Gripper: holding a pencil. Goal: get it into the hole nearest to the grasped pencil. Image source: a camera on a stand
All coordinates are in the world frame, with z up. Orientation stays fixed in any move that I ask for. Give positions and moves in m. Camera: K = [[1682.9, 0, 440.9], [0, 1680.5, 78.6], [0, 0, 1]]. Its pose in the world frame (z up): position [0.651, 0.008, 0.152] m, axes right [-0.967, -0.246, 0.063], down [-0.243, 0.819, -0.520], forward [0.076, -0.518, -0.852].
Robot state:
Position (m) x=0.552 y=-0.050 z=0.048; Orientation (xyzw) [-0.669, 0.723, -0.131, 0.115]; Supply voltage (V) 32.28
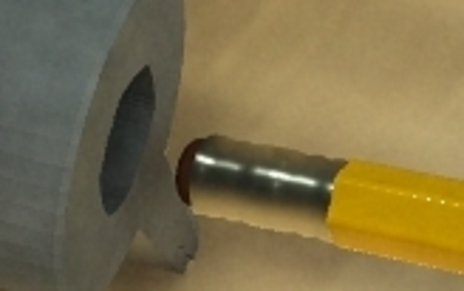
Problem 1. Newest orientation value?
[-0.669, 0.723, -0.131, 0.115]
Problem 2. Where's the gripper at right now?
x=0.552 y=-0.050 z=0.048
